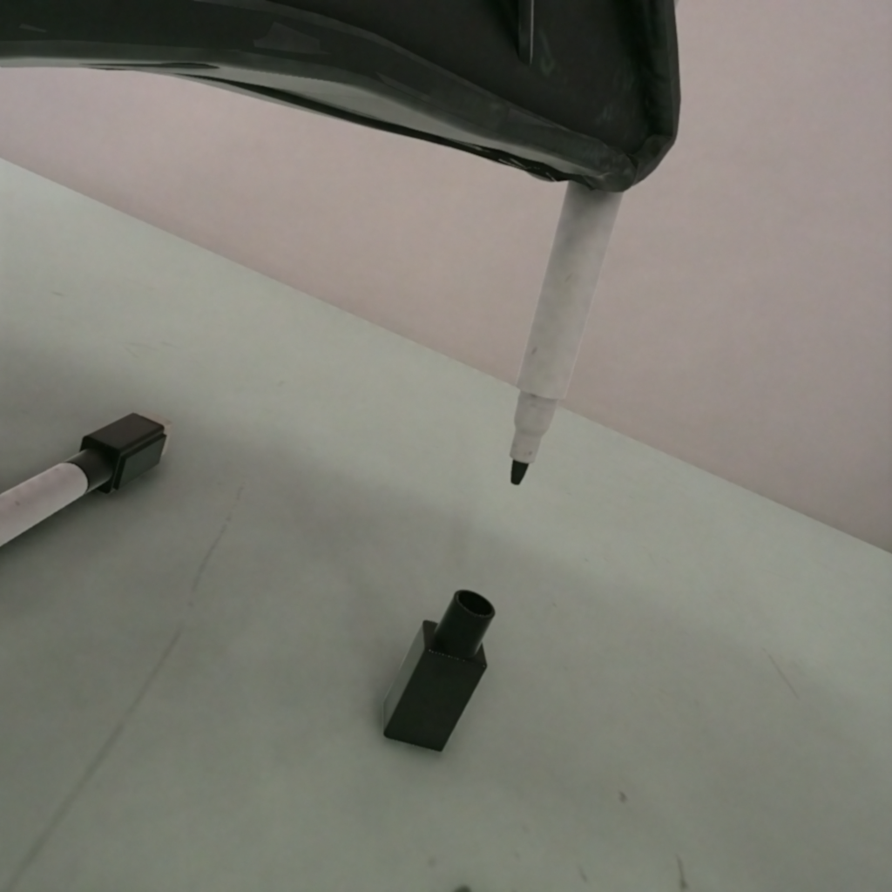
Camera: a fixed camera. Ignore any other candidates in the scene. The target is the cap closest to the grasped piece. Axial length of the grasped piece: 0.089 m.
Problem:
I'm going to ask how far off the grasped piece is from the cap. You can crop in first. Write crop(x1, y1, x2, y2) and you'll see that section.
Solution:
crop(330, 360, 730, 760)
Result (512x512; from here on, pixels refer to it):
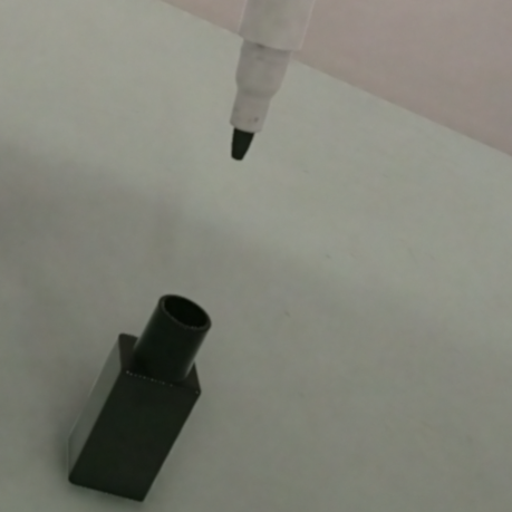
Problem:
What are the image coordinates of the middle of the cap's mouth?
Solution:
[185, 311]
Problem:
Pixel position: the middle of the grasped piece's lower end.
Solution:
[236, 159]
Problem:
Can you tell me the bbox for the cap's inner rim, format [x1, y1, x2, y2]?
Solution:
[163, 297, 206, 327]
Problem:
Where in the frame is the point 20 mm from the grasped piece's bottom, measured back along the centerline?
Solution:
[272, 28]
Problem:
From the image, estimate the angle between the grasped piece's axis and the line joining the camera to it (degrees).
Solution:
70 degrees
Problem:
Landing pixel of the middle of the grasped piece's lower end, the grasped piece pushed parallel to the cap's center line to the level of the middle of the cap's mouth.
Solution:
[164, 304]
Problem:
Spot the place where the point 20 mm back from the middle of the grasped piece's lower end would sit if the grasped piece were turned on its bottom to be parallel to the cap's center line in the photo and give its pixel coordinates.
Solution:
[297, 36]
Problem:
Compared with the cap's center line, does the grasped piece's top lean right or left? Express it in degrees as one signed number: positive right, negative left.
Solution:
-10
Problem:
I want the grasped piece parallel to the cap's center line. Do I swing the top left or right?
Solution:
Right
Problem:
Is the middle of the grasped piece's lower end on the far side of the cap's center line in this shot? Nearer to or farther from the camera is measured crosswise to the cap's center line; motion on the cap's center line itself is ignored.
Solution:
No
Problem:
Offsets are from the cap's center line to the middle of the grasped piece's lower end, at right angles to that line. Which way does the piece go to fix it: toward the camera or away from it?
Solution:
Away from the camera, 1.2 mm.
